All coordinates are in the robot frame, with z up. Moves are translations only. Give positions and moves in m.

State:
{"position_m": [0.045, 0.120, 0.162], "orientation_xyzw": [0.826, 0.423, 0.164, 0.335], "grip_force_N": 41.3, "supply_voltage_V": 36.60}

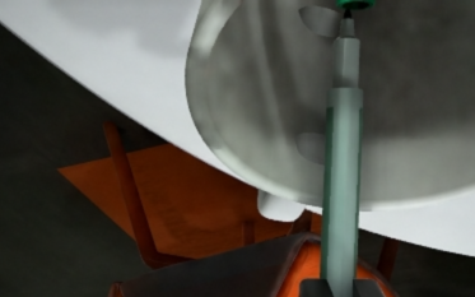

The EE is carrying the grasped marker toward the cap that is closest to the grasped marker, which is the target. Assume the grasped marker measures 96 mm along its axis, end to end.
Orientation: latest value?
[0.826, 0.423, 0.164, 0.335]

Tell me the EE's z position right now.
0.162

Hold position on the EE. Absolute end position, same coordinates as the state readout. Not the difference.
[0.045, 0.120, 0.162]
